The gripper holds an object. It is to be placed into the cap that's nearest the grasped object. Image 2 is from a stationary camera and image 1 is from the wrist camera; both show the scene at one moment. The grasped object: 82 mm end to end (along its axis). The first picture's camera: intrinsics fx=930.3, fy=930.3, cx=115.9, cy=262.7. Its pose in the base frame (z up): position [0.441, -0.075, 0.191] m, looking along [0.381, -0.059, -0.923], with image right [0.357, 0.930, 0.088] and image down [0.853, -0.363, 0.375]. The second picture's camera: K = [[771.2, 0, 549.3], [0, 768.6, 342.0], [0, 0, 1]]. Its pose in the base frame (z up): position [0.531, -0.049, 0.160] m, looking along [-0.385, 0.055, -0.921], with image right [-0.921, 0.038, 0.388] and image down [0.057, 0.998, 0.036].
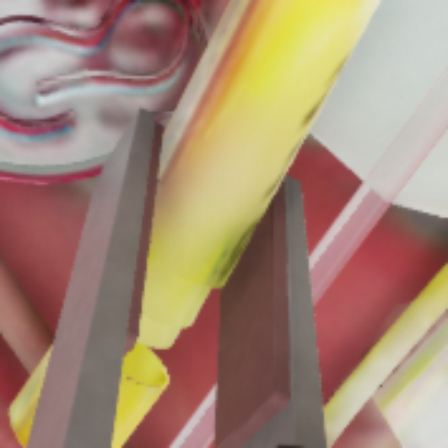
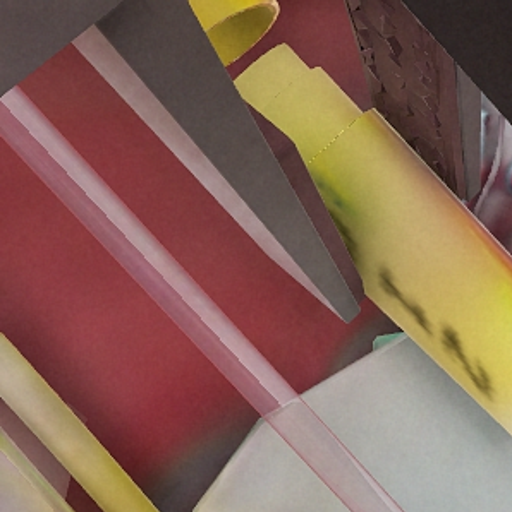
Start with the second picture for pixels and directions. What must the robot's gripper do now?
Swing the object's rear end 6° to the left and 4° nearer to the camera, pivoting on its leading end. Move the object 0.6 mm to the left. Then push it straight in.
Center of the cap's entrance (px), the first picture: (120, 350)
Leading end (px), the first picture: (134, 324)
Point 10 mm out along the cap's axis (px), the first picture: (146, 312)
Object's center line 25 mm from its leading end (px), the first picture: (190, 217)
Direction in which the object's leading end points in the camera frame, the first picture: [-0.43, 0.86, 0.29]
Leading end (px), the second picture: (248, 79)
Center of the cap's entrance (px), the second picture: (218, 48)
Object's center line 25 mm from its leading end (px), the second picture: (359, 192)
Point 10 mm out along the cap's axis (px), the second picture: (259, 99)
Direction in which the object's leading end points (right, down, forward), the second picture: [-0.65, -0.69, -0.32]
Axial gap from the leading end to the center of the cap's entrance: 6.5 mm
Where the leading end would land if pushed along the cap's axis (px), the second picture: (221, 45)
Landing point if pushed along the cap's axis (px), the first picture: (117, 349)
